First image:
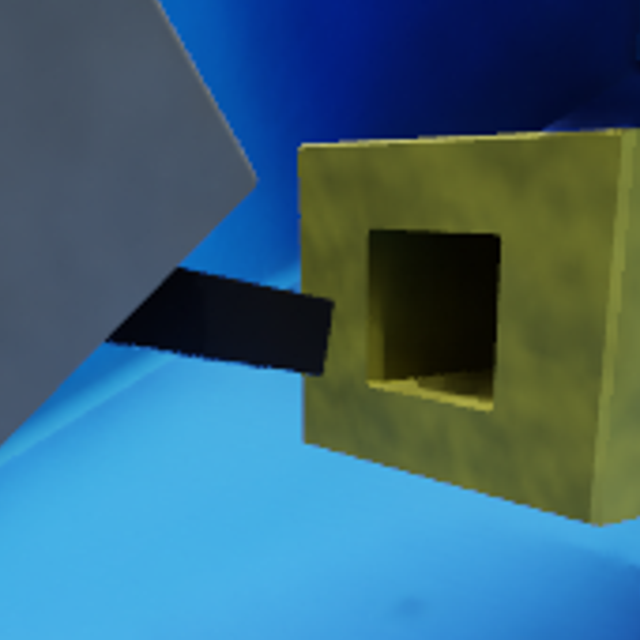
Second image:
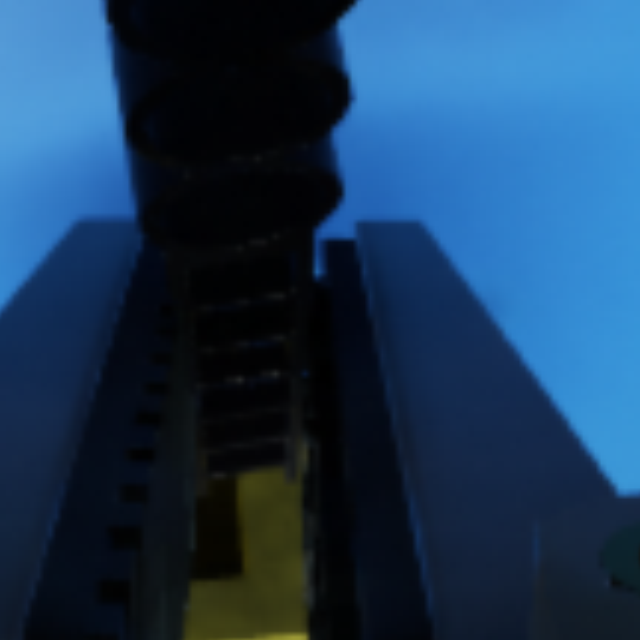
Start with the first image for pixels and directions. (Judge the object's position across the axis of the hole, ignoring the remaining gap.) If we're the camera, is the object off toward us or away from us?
away from us

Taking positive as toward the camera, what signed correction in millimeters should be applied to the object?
+6.7 mm

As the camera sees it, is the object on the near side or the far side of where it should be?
the far side

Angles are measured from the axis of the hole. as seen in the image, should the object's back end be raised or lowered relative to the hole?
it should be lowered.

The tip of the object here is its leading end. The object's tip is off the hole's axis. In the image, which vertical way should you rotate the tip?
Up

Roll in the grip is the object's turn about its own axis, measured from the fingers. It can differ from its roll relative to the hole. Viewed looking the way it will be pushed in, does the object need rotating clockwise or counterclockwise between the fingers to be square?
clockwise

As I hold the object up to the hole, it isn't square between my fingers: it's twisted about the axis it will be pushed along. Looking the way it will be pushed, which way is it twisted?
Counterclockwise
